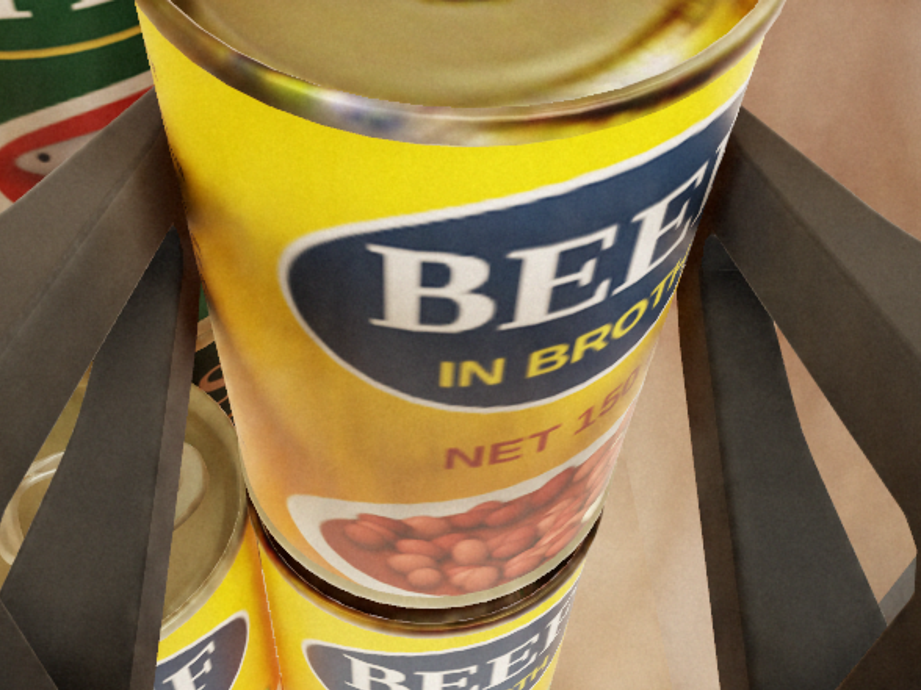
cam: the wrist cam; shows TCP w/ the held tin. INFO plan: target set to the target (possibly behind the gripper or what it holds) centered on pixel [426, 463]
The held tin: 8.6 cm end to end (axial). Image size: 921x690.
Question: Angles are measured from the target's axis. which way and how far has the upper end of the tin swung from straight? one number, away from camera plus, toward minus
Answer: -6.2°
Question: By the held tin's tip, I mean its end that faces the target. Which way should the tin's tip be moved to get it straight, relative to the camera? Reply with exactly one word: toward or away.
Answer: toward
